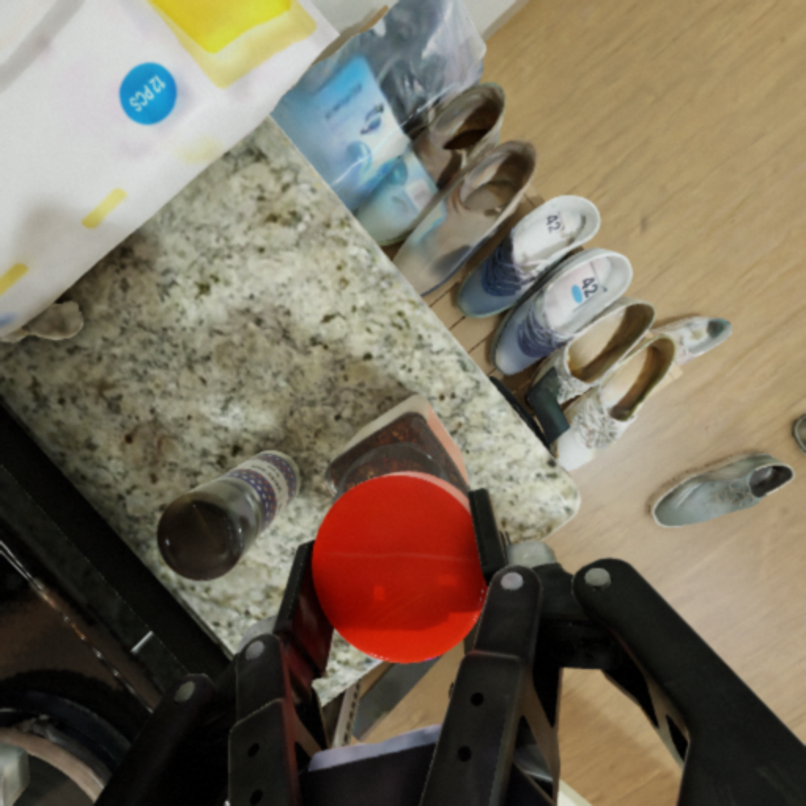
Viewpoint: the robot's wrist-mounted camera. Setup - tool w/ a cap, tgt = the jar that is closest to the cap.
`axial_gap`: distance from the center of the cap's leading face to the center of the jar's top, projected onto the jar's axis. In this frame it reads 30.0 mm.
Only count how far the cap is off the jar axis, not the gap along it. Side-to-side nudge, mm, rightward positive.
-8.8 mm
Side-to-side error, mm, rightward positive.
8.8 mm
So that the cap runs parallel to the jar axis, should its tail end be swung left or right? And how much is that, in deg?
Right, 11 degrees
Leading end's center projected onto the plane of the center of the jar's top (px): (413, 521)
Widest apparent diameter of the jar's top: 123 px
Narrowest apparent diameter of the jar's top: 117 px
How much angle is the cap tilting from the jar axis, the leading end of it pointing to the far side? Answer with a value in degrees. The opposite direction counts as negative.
11
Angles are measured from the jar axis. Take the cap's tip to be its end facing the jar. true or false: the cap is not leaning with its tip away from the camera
false
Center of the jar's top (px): (391, 517)
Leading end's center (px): (409, 552)
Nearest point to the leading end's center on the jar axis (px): (384, 548)
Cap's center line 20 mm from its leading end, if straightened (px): (405, 581)
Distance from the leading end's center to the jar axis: 8.8 mm
